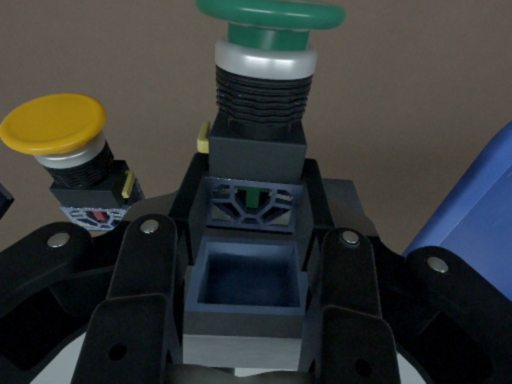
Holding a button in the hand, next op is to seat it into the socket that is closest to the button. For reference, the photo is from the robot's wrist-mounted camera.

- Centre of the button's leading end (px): x=250, y=214
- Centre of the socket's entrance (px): x=250, y=272
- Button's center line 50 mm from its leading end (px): x=261, y=99
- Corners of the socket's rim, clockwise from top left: x=207, y=241, x=294, y=246, x=300, y=307, x=196, y=303
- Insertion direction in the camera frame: [-0.07, 0.71, 0.70]
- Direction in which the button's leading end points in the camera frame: [-0.08, 0.79, 0.60]
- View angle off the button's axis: 48.0°
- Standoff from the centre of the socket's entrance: 16.9 mm
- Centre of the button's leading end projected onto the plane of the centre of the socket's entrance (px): x=248, y=237
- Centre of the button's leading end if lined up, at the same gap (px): x=252, y=250
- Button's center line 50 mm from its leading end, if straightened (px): x=260, y=107
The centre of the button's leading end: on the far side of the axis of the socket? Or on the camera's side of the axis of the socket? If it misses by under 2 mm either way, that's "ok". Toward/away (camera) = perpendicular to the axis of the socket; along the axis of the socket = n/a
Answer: Far side
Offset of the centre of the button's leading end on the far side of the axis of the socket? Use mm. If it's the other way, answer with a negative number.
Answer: 17.7
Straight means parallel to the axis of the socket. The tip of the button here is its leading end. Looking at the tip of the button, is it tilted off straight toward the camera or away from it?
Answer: Toward
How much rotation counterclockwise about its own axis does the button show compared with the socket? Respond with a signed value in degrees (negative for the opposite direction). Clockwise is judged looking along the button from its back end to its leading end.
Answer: -1.9
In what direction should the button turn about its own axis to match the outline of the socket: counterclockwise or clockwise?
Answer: Counterclockwise
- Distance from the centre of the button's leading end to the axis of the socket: 17.9 mm
